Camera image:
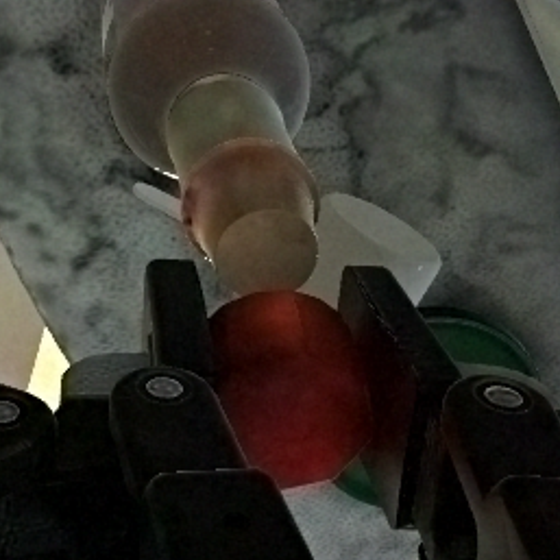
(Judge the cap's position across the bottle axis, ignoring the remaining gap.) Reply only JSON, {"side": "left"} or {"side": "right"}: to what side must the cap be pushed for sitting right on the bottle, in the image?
{"side": "right"}

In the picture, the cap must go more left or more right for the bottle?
More right

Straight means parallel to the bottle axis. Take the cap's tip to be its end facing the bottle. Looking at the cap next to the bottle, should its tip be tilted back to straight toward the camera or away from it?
Its tip should be tilted back away from the camera.

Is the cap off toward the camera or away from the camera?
toward the camera

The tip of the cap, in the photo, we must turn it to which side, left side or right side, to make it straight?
left

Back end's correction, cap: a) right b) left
a

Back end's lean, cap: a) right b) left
b
